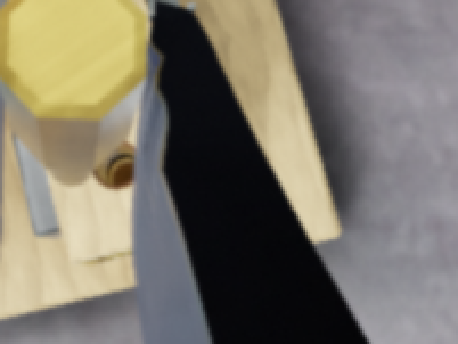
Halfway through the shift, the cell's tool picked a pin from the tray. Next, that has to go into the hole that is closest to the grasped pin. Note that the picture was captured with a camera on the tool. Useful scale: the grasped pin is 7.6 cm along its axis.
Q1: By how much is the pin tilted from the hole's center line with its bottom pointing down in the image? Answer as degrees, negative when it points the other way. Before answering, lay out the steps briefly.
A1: Bottom at (71,163)
50 mm back along its center line: (71,98)
If it were straight, that would be at (21,127)
The difference has a component of 28.3 px up in the image
At about 10.69 px/mm, that's 28.3 / 10.69 = 2.6 mm
Its top leans asin(2.6 / 50) = 3° that way, so its bottom points down in the image
So: 3

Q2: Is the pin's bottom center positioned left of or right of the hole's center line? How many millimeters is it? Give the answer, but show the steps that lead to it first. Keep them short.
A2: Bottom at (71,163), hole at (116,163)
Gap along the axis ≈ 37.5 mm
Pushed straight in, it lands at (94,180)
Its miss has a component of 22.3 px left
Scale that way ≈ 6.43 px/mm
Offset = 22.3 / 6.43 = 3.5 mm
So: 3.5 mm left

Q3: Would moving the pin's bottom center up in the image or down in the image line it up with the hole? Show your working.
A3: Bottom at (71,163), hole at (116,163)
Gap along the axis ≈ 37.5 mm
Pushed straight in, it lands at (94,180)
Its miss has a component of 16.4 px down in the image
Scale that way ≈ 6.51 px/mm
Offset = 16.4 / 6.51 = 2.5 mm
So: Up
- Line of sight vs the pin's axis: 7°
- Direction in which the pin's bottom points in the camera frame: [0.02, 0.28, 0.96]
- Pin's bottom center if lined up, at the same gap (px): (98,143)
